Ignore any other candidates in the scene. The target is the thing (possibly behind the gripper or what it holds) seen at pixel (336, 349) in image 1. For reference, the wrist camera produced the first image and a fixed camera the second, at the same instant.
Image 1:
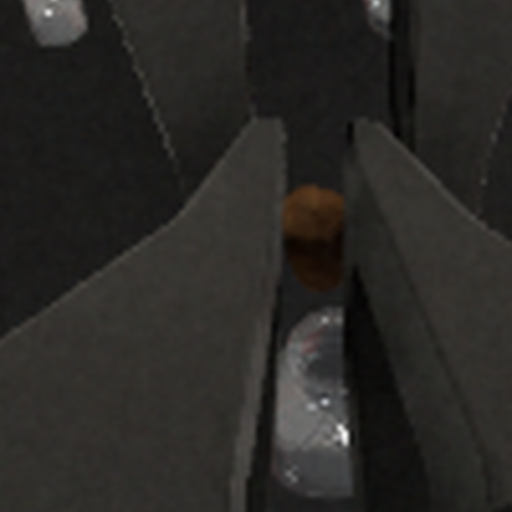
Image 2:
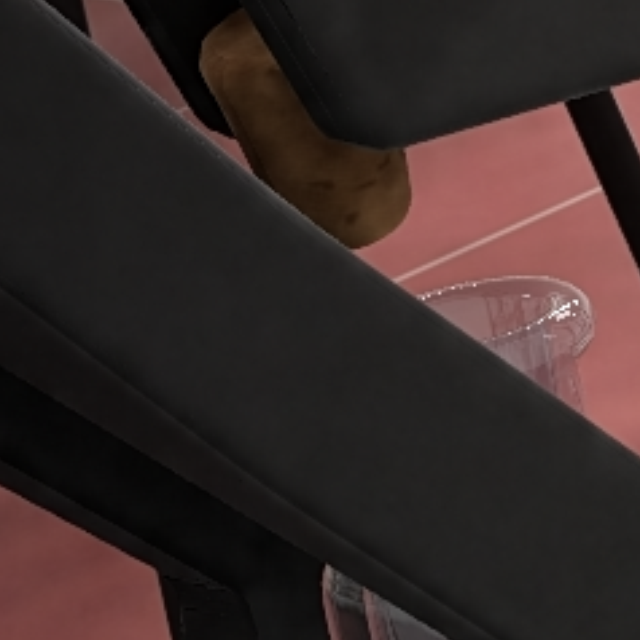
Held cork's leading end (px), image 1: [323, 275]
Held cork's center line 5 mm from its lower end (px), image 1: [316, 244]
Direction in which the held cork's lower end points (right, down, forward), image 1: [0.18, 0.69, 0.70]
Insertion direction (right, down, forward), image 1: [0.05, 0.61, 0.79]
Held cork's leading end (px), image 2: [351, 230]
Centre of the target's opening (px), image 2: [467, 316]
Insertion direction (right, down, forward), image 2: [0.21, 0.91, 0.36]
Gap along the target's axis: 6 mm
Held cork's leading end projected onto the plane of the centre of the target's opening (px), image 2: [386, 365]
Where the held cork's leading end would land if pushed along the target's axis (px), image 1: [323, 306]

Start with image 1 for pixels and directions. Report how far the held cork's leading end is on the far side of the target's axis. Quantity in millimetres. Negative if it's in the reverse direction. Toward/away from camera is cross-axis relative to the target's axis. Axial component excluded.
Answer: 5

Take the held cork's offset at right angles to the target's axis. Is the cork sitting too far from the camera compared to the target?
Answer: Yes

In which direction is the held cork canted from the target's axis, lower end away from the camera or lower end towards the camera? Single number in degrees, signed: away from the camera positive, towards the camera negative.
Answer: -6

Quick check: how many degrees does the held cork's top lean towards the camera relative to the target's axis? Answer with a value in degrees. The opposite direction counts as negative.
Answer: -6

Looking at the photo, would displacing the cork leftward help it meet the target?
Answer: No

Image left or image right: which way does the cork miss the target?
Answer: Image left
